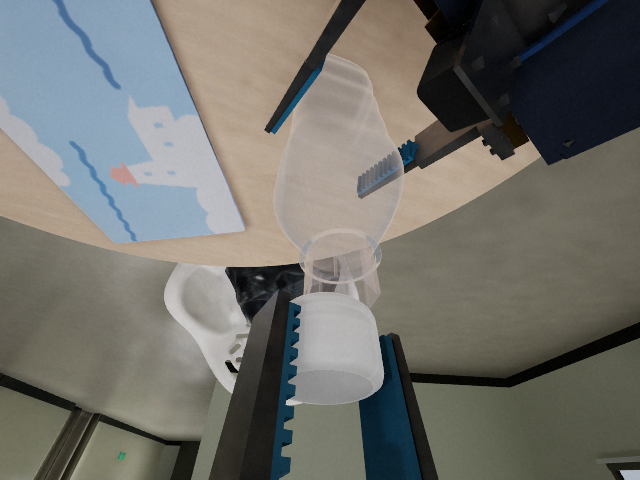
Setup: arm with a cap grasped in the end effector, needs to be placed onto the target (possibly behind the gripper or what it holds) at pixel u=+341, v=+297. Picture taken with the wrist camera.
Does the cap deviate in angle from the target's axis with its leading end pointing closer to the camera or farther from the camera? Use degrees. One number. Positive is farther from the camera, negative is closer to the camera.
+4.4

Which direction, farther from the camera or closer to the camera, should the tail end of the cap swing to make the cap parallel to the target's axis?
Farther

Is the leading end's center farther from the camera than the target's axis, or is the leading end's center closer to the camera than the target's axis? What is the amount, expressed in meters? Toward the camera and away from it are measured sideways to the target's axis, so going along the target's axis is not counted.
Farther, 0.0005 m
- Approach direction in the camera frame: [0.01, -0.73, 0.69]
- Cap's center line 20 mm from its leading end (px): (325, 382)
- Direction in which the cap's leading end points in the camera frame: [0.01, -0.67, 0.74]
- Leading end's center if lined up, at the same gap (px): (342, 316)
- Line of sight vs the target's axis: 59.3°
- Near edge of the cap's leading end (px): (322, 289)
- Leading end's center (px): (324, 317)
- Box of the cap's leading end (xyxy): [277, 289, 372, 340]
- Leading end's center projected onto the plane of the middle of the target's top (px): (324, 298)
